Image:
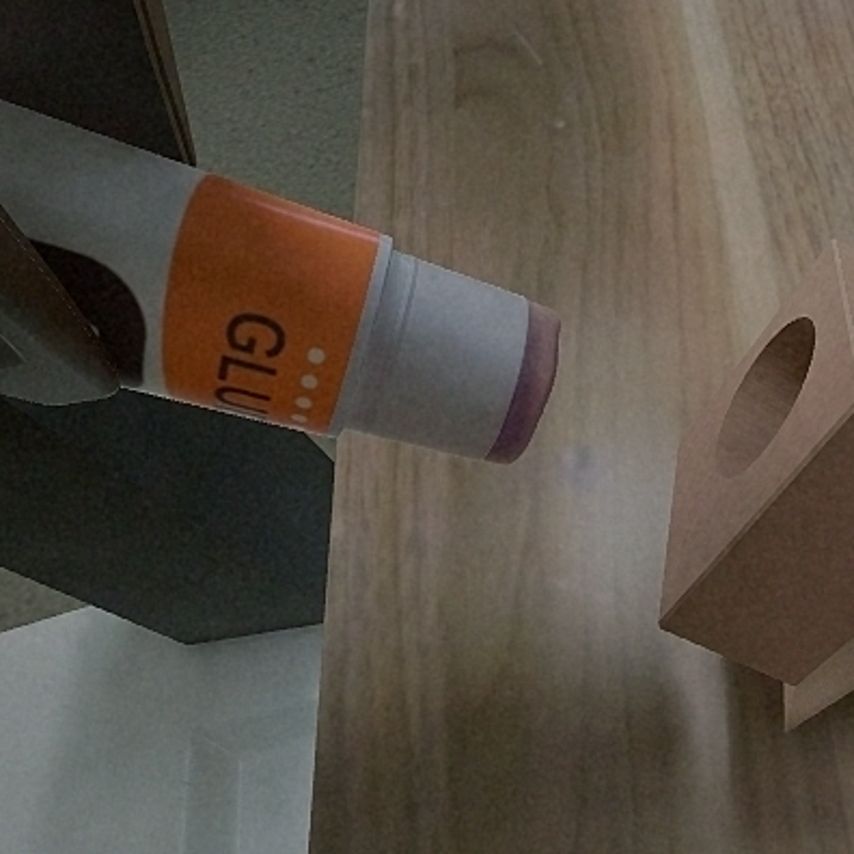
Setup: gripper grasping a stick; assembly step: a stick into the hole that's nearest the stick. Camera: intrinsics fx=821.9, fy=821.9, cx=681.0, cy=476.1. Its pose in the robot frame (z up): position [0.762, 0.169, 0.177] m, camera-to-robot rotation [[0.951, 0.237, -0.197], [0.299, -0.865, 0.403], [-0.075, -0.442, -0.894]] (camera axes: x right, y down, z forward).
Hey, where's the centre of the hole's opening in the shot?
(762, 397)
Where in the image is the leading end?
(537, 389)
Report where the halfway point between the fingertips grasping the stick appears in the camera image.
(134, 273)
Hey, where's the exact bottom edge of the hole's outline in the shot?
(720, 477)
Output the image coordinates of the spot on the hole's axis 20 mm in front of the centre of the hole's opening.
(647, 335)
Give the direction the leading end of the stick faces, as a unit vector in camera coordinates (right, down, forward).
[0.88, 0.24, 0.42]
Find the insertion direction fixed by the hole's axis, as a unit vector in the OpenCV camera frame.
[0.86, 0.43, 0.27]
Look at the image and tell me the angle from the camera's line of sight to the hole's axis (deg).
72
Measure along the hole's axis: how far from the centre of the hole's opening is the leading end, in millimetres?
30.6 mm
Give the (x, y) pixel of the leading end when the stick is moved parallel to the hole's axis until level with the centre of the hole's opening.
(717, 479)
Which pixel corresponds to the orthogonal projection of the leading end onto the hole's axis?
(582, 300)
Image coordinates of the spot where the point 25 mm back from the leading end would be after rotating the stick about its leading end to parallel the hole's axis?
(370, 305)
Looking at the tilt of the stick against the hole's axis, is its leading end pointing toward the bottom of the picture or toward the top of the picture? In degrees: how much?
9° up
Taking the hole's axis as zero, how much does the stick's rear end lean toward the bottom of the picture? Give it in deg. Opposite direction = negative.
9
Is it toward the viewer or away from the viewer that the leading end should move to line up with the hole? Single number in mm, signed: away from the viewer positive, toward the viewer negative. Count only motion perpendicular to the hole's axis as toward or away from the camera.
-0.7
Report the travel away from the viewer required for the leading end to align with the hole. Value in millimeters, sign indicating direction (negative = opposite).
-0.7
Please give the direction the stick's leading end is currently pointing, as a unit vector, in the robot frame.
[0.81, 0.23, -0.55]
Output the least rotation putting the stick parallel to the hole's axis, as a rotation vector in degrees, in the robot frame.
[-7, -4, -11]
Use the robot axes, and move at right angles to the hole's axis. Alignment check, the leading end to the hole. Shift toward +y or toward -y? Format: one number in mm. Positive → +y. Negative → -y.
12.1
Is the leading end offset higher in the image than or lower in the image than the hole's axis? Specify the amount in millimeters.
14.2 mm lower
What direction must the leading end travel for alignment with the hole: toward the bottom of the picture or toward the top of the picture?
Up
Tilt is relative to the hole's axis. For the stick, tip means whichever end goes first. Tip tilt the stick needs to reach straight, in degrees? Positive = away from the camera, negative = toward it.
-10°
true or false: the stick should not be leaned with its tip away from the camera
true
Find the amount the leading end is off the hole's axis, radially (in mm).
14.3
